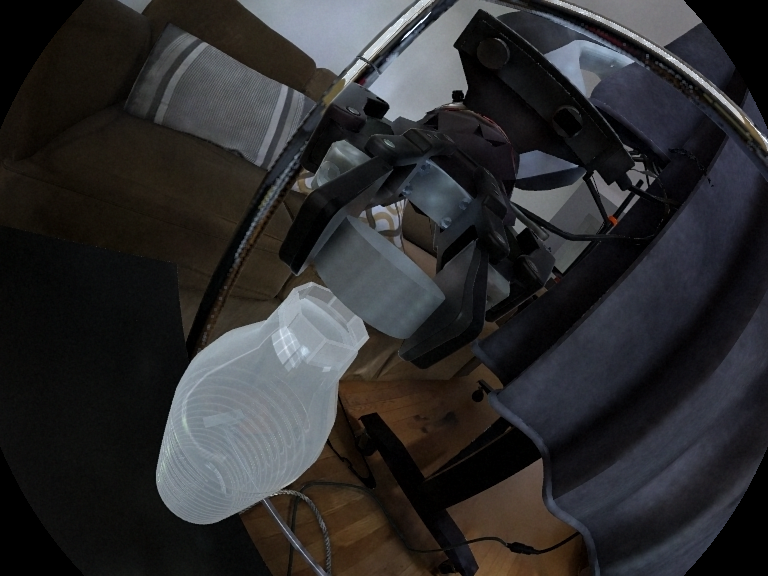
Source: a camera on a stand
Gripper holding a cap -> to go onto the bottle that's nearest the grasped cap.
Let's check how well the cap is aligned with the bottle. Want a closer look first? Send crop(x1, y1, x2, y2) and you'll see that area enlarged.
crop(210, 240, 440, 470)
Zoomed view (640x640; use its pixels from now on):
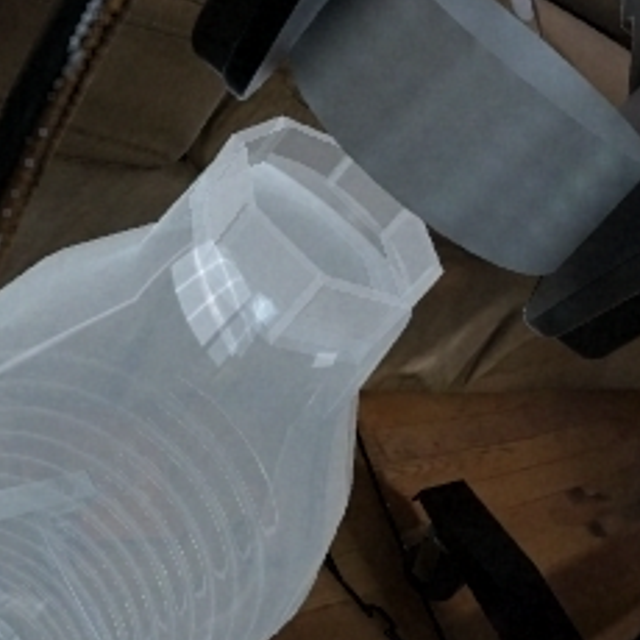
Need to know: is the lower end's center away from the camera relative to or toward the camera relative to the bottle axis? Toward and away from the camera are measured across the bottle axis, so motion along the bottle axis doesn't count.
toward
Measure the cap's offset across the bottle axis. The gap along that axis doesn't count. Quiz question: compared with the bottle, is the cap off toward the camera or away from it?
Toward it
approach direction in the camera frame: [-0.63, 0.70, 0.33]
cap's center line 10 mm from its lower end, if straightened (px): (506, 65)
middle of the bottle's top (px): (340, 206)
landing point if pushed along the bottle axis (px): (353, 239)
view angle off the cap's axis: 73 degrees
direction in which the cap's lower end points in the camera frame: [-0.64, 0.74, 0.23]
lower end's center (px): (431, 149)
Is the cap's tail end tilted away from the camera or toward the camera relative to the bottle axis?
away
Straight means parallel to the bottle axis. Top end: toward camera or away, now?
away
